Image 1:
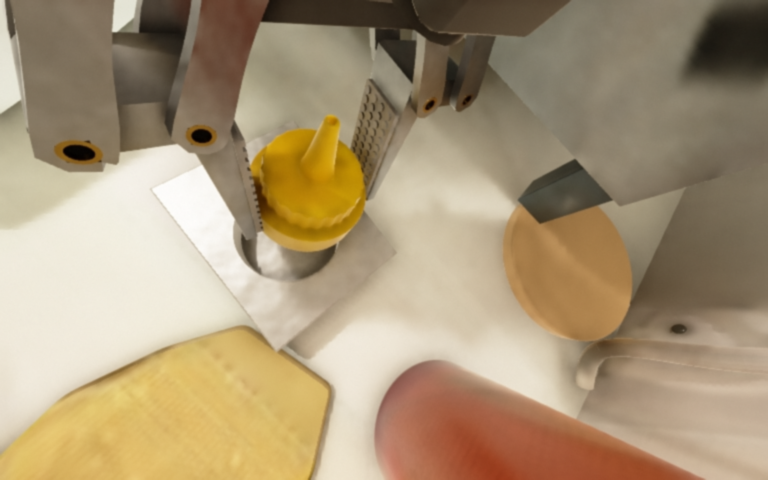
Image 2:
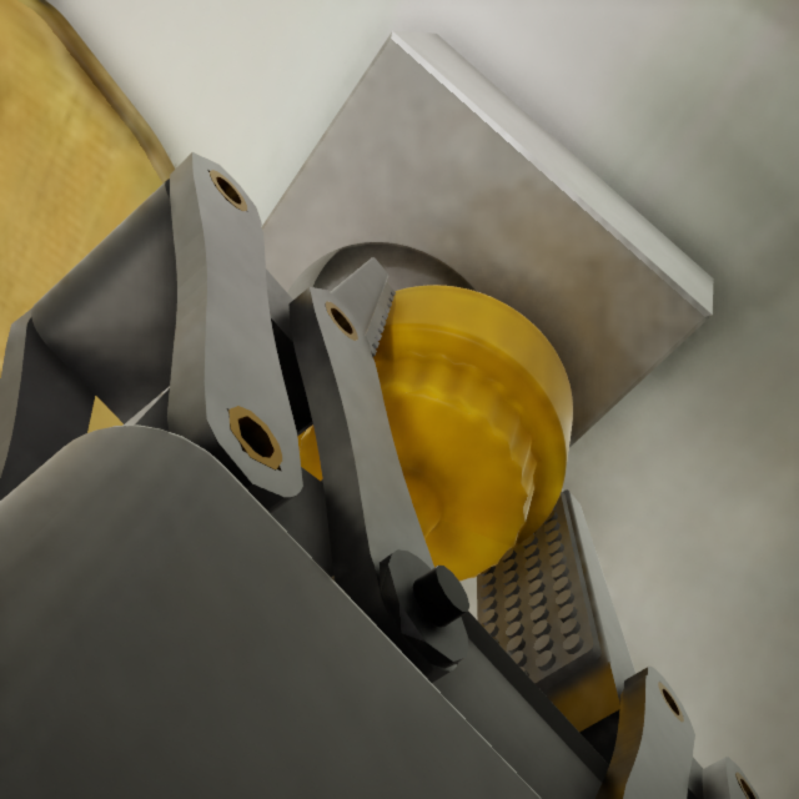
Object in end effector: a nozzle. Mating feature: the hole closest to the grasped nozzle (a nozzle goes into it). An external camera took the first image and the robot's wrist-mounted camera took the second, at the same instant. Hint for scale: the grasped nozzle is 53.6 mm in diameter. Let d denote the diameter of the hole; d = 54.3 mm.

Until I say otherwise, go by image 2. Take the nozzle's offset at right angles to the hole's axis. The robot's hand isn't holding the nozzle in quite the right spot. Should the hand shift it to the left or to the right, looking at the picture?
It should shift it to the left.

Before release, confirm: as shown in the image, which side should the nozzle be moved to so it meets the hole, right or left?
Left

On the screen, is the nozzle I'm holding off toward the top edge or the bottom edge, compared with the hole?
bottom

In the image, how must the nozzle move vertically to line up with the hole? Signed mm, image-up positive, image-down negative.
+5 mm

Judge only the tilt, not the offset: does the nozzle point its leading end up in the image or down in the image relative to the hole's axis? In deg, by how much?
Up, 6 degrees

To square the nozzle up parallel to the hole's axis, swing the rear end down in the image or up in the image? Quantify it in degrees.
Up, 6 degrees

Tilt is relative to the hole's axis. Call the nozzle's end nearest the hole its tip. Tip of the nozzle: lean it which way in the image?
Right
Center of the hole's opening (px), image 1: [289, 230]
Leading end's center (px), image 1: [306, 203]
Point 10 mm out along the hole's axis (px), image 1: [287, 225]
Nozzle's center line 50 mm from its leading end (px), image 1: [324, 148]
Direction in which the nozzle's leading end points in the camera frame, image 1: [-0.40, 0.27, 0.88]
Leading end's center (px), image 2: [443, 404]
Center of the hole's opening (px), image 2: [385, 365]
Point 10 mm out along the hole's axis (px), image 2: [369, 380]
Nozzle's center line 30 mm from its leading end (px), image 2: [412, 483]
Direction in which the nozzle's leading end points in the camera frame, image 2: [0.23, -0.47, 0.85]
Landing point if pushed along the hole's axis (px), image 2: [451, 393]
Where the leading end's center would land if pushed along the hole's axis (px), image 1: [306, 207]

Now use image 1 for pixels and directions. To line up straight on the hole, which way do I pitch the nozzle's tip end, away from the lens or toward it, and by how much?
Away from the lens, 3°

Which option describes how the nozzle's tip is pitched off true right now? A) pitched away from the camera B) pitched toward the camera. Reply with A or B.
B

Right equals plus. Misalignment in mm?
11 mm

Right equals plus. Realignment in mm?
-11 mm
